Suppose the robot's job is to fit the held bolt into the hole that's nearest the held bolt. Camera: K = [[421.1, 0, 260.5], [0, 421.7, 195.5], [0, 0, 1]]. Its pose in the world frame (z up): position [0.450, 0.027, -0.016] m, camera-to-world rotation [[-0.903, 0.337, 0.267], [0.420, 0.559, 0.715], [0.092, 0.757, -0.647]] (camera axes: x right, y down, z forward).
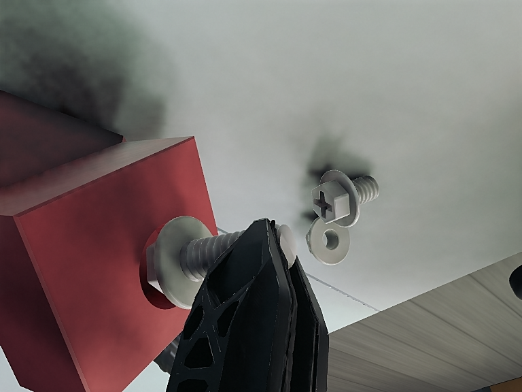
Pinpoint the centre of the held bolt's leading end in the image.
(165,265)
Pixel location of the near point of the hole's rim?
(140,261)
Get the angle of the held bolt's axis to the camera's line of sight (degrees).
46 deg
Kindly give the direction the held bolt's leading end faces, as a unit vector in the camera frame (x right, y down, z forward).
[-0.85, 0.20, 0.49]
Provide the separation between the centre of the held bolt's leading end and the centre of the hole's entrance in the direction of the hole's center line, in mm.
5.7 mm
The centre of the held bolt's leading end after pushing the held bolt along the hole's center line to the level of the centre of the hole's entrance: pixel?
(154,264)
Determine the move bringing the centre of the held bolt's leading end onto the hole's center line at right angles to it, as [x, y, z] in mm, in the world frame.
[-1.7, 9.1, -3.8]
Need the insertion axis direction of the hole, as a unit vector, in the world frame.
[0.91, 0.00, -0.41]
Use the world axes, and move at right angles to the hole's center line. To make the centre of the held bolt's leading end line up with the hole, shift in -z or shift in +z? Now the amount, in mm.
-z, 3.8 mm
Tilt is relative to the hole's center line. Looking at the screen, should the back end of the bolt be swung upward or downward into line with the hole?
downward
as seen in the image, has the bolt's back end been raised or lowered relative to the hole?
it's been raised.
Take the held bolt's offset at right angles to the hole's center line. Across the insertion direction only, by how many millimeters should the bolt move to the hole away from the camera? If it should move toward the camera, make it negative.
+10.0 mm
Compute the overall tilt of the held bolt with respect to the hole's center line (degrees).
12 deg
